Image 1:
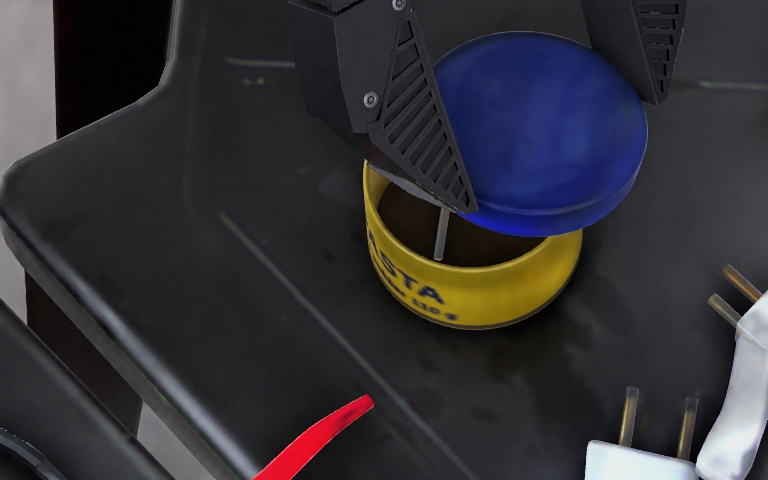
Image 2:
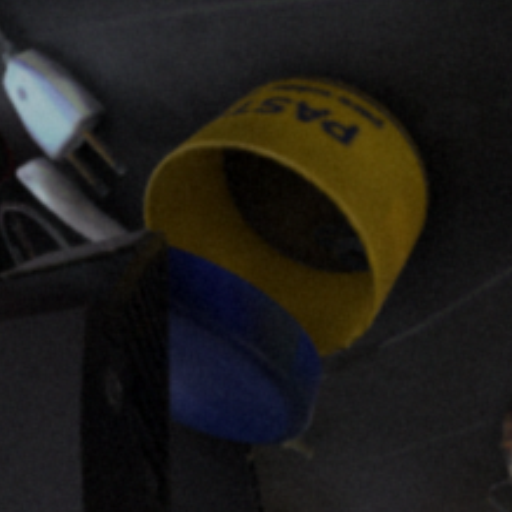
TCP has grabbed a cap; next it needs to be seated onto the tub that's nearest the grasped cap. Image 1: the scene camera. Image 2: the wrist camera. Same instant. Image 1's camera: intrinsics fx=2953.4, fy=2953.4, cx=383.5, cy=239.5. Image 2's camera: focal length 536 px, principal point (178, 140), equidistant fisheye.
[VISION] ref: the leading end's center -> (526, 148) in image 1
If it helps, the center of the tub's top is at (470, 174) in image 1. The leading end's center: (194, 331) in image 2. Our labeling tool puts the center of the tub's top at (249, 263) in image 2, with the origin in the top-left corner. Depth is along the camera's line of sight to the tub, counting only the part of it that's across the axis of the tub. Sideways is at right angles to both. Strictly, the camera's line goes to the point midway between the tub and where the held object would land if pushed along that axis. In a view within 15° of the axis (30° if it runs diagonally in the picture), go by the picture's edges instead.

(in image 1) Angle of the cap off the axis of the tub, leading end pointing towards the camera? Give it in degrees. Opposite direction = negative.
10
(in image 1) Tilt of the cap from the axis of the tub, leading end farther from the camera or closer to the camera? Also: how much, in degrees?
10 deg closer
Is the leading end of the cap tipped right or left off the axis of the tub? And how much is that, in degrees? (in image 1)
4 deg left
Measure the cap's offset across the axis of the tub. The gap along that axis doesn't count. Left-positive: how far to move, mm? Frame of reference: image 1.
16.4 mm
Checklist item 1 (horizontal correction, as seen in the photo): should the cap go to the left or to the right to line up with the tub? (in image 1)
Left
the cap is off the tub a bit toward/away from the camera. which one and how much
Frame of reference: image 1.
away, 1.0 mm
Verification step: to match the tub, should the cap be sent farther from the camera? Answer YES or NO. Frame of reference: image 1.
NO
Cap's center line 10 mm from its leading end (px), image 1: (529, 127)
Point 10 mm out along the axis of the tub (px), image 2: (228, 288)
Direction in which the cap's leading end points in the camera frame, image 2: [0.46, -0.59, 0.66]
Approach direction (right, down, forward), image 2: [0.57, -0.45, 0.69]
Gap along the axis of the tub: 14.8 mm
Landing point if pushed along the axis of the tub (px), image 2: (225, 294)
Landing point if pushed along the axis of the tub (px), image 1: (525, 172)
